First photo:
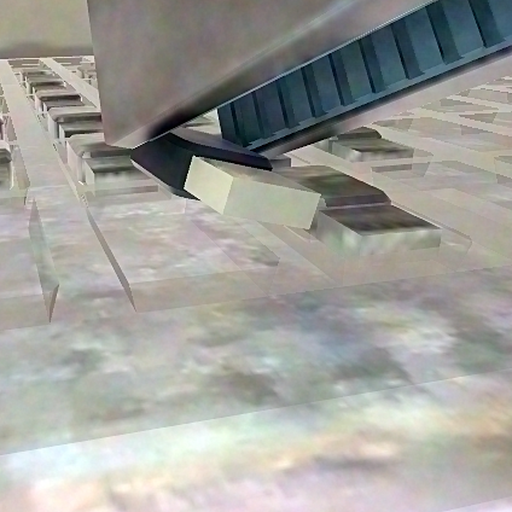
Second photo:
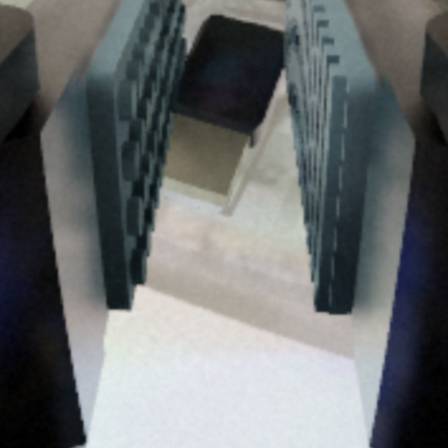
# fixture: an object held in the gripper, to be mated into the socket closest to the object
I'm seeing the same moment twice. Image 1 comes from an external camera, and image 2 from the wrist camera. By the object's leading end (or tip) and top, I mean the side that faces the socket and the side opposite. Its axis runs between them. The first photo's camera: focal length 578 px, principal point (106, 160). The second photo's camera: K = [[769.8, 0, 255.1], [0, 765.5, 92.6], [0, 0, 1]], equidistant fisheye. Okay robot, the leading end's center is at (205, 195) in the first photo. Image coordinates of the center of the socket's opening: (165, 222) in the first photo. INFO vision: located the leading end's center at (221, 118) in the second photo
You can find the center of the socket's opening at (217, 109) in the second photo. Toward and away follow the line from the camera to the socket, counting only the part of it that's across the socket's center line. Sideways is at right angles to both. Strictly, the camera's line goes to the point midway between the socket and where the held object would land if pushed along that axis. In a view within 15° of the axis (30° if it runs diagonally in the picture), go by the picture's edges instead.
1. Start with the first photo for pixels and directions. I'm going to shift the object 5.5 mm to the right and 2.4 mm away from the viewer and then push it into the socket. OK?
No. That move goes the wrong way. Swing the object's top 15° to the left and 7° toward the viewer, pivoting on its leading end. Roll it 6° clockwise, as seen from its top. Move the object 5.5 mm to the left and 2.4 mm away from the viewer. Then push it straight in.

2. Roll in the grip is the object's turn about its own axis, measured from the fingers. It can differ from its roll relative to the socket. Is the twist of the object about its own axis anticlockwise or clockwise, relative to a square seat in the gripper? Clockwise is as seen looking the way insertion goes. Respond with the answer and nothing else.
Clockwise

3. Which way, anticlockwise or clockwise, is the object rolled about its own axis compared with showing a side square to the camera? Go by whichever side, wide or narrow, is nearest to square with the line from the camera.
Anticlockwise
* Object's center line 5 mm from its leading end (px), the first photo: (215, 160)
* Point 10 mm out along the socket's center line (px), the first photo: (165, 155)
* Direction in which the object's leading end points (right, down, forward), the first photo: [-0.25, 0.95, 0.17]
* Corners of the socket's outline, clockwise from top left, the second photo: (211, 21), (311, 39), (224, 215), (119, 182)
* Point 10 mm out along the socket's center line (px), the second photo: (198, 72)
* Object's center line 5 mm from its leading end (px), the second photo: (220, 101)
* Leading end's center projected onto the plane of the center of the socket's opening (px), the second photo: (230, 135)
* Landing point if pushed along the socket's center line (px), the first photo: (204, 229)
